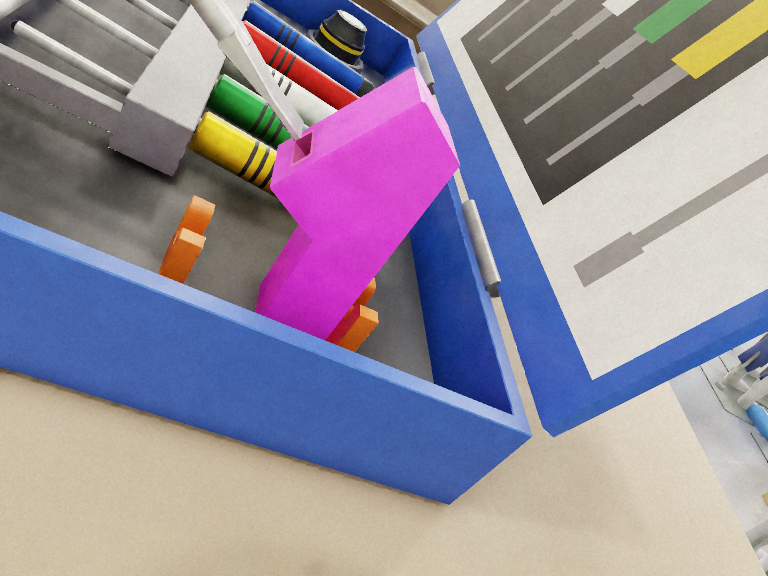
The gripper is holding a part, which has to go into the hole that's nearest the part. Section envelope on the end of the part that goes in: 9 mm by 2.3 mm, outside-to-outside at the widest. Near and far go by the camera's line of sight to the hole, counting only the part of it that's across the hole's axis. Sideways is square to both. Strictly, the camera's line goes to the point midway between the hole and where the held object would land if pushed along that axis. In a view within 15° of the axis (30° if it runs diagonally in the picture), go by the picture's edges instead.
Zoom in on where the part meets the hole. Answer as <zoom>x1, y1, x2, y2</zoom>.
<zoom>180, 0, 360, 180</zoom>
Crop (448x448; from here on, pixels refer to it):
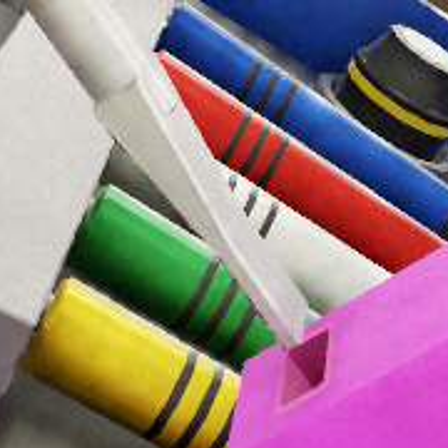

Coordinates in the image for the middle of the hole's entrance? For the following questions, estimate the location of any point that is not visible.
[305, 366]

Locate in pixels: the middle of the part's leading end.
[298, 329]

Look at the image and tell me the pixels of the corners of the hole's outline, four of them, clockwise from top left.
[287, 351], [329, 327], [323, 383], [279, 408]

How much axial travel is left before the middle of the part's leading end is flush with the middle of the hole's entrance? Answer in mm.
2.4 mm

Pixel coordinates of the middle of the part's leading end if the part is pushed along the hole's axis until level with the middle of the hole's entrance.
[313, 350]

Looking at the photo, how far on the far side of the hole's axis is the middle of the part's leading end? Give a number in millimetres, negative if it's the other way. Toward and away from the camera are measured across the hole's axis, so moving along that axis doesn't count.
2.4

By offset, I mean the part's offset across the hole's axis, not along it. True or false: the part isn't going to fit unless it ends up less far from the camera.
True

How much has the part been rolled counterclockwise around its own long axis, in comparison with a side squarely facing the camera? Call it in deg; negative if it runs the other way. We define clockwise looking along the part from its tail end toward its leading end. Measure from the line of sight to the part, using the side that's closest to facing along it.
-17

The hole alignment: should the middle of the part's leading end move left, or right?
Left

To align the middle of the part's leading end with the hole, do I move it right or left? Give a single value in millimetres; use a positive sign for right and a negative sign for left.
-1.5
